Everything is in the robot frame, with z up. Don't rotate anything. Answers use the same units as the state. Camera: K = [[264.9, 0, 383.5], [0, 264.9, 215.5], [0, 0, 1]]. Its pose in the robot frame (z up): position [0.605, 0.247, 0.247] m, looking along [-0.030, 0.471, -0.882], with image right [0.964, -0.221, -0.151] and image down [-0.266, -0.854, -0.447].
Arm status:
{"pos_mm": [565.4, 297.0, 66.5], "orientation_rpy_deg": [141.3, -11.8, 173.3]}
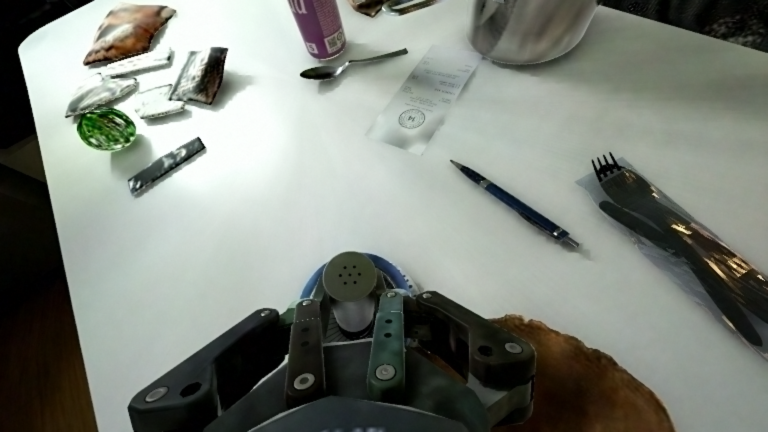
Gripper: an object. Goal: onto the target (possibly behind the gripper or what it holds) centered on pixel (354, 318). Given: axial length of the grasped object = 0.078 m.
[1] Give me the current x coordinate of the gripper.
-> 565.4 mm

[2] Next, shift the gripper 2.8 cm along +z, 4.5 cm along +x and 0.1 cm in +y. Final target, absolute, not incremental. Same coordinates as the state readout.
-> [610.4, 298.0, 94.5]
